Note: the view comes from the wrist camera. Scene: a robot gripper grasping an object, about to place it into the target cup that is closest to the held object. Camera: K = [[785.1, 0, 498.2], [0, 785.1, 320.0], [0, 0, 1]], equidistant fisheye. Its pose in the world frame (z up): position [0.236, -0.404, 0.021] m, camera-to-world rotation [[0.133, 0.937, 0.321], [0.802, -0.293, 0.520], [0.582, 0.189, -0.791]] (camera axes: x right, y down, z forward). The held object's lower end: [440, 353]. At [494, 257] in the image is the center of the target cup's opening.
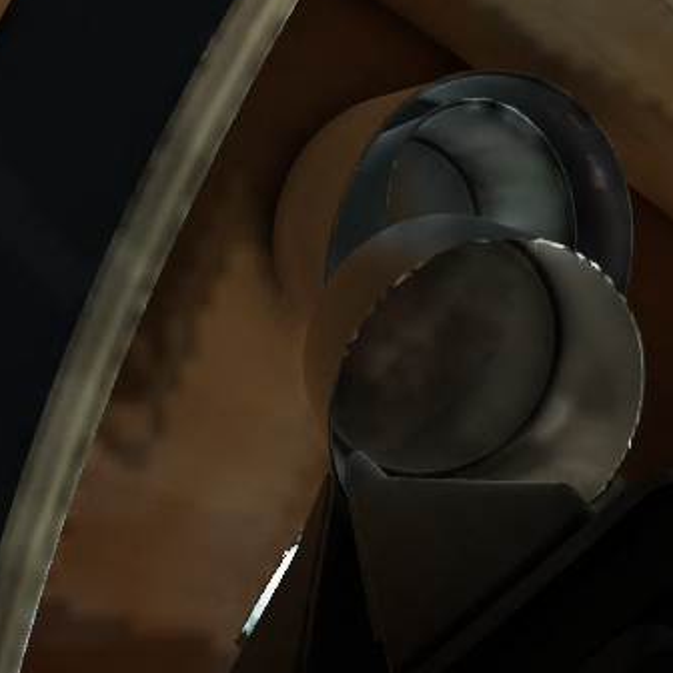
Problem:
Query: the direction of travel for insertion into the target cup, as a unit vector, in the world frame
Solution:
[0.00, 0.00, -1.00]
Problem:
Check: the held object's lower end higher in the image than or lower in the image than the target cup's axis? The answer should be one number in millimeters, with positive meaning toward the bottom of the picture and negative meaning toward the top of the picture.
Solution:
22.1
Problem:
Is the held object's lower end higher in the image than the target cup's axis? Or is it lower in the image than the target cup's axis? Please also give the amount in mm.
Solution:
22.1 mm lower
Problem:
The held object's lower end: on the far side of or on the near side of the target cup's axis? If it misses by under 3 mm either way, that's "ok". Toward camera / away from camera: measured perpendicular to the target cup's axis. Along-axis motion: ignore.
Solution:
Near side
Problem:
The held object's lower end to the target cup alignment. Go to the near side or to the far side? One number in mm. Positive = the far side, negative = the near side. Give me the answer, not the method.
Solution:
20.1
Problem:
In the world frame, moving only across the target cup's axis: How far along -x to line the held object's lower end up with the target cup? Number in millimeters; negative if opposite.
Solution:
8.9
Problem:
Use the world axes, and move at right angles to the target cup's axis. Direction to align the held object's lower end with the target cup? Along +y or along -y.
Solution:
+y
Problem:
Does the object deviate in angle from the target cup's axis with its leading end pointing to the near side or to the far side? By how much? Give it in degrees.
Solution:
11 degrees to the far side
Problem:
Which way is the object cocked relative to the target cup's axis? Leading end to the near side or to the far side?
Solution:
Far side
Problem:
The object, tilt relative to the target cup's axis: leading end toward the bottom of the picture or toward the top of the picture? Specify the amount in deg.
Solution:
7 degrees up
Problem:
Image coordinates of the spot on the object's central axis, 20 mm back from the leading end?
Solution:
[479, 388]
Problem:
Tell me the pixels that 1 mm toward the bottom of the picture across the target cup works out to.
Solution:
4.4
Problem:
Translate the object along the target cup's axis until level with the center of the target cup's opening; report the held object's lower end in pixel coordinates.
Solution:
[391, 332]
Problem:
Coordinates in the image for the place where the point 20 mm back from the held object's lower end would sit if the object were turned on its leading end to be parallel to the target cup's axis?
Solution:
[502, 379]
